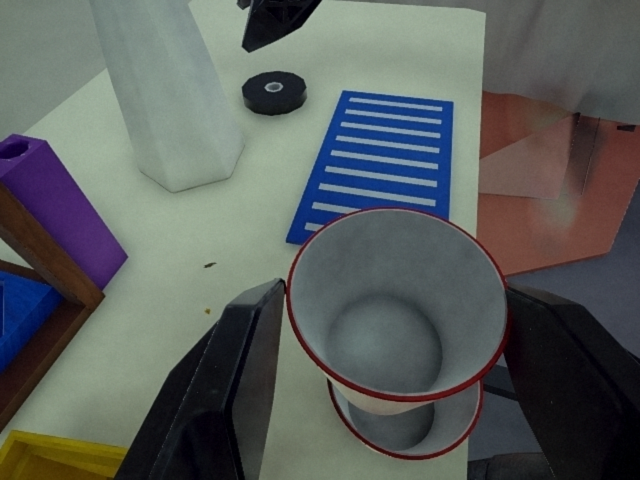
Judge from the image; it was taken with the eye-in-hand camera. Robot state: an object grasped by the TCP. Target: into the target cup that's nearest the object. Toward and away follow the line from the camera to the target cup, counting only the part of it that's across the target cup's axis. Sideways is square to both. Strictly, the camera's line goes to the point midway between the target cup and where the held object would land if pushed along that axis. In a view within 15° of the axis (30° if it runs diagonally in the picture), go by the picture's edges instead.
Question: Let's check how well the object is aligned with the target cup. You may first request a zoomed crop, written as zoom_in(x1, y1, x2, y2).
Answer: zoom_in(180, 120, 540, 480)
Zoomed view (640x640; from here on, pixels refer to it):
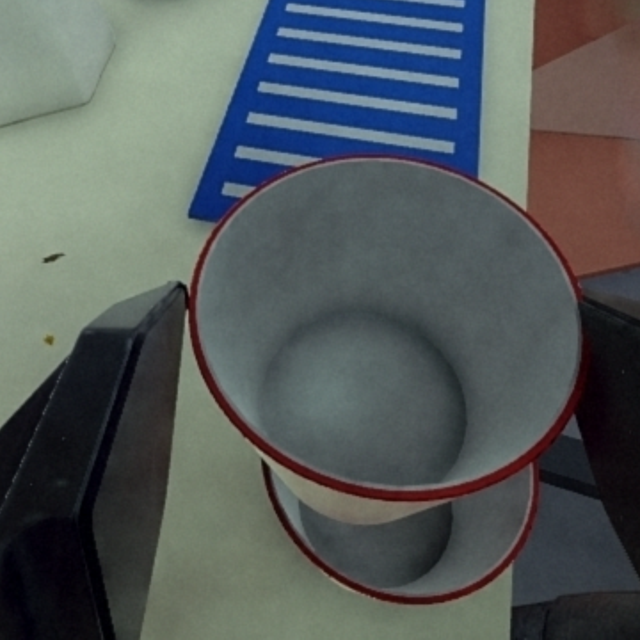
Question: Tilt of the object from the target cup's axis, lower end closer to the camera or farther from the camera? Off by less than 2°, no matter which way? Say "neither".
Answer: neither
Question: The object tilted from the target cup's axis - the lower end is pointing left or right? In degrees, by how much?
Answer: 1° right
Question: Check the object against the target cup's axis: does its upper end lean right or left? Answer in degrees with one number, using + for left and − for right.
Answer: 1
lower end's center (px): [357, 429]
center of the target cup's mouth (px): [397, 448]
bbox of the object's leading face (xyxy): [266, 346, 449, 526]
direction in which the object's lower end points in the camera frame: [0.06, 0.62, 0.78]
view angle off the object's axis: 21°
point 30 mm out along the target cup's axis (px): [424, 383]
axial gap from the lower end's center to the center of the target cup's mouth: 3 mm
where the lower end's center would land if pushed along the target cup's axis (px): [355, 435]
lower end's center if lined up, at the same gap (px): [399, 442]
